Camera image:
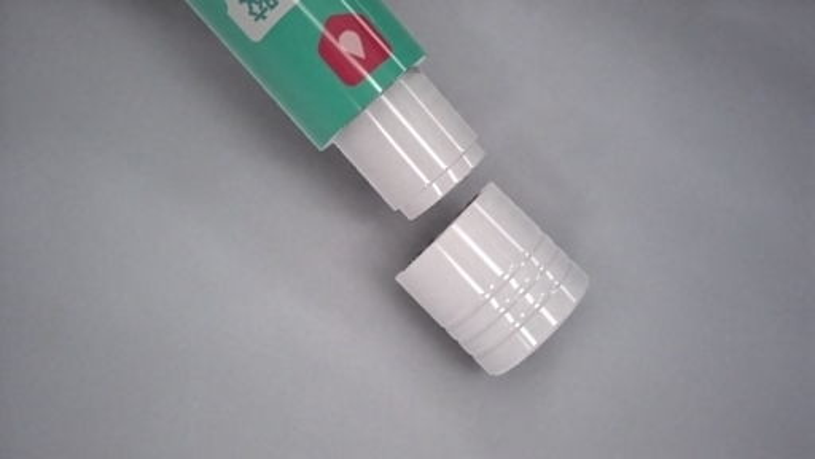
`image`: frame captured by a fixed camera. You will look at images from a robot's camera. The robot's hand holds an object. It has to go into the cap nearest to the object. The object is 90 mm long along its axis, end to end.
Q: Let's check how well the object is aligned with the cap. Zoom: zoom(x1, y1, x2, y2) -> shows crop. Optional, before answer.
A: zoom(220, 0, 600, 380)
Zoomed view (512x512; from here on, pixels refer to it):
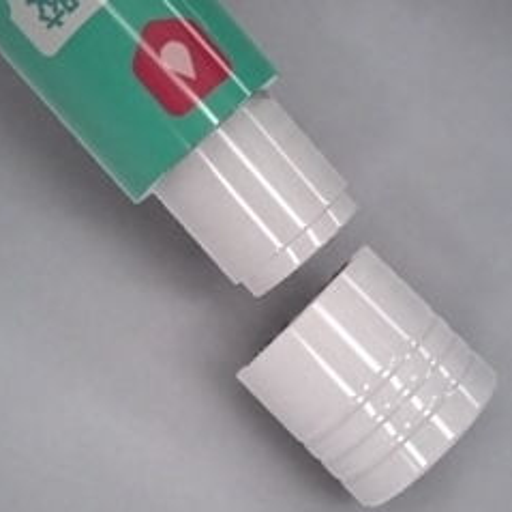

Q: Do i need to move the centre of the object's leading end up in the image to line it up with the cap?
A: no

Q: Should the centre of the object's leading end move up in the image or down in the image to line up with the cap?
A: down

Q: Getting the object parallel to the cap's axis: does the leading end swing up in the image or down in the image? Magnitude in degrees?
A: 4 degrees up

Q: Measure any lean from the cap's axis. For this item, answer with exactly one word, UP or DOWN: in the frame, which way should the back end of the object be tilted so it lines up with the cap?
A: DOWN

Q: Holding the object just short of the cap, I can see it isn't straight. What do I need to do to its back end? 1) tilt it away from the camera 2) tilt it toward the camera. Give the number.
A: 1

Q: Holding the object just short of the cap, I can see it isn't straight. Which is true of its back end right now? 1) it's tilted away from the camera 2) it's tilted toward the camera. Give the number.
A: 2

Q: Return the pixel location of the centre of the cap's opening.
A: [300, 310]

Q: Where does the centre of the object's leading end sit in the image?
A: [306, 252]

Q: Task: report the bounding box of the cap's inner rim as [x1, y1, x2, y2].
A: [246, 256, 354, 364]

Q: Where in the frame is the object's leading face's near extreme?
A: [312, 255]

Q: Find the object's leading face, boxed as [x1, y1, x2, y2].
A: [256, 206, 358, 297]

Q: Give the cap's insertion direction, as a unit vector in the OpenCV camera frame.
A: [0.71, 0.71, -0.01]

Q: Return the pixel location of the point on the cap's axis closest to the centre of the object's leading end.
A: [275, 284]

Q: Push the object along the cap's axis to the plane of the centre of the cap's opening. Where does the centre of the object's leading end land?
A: [333, 278]

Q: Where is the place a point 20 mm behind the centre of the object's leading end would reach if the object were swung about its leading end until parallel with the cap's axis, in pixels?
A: [197, 143]
